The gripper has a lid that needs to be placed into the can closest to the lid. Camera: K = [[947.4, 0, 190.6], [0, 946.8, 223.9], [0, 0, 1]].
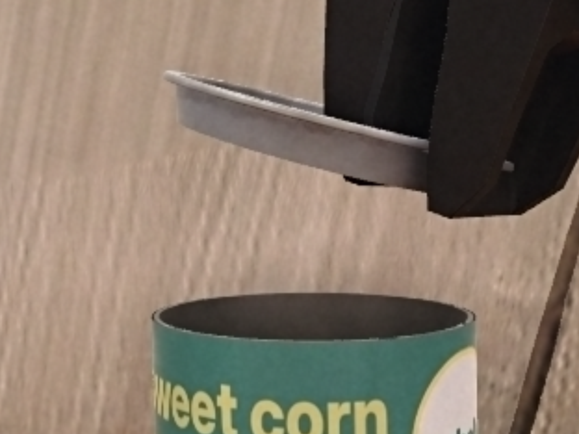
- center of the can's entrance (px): (310, 314)
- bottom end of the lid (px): (322, 155)
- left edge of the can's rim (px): (158, 315)
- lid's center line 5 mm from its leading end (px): (329, 130)
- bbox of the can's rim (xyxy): [159, 293, 469, 343]
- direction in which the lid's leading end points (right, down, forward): [-0.24, 0.96, 0.18]
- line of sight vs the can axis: 80.8°
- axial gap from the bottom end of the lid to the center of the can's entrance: 32.2 mm
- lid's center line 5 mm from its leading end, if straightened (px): (322, 129)
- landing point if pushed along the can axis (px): (326, 320)
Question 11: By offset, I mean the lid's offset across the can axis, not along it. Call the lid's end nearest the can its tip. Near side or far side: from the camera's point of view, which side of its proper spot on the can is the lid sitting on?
Near side
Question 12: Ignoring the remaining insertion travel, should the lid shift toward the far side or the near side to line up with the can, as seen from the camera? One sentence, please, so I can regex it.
It should shift toward the far side.
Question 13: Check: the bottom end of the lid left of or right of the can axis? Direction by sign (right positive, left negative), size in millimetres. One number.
3.2
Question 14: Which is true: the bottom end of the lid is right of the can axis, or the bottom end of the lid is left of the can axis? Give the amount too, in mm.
3.2 mm right
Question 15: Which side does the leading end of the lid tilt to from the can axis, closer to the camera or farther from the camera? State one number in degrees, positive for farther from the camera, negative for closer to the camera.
5.0
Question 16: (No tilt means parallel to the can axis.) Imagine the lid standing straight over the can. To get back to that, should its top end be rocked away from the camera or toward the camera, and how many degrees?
Away from the camera, 5.0 degrees.
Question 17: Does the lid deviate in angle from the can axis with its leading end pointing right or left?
left
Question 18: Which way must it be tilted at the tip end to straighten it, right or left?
right
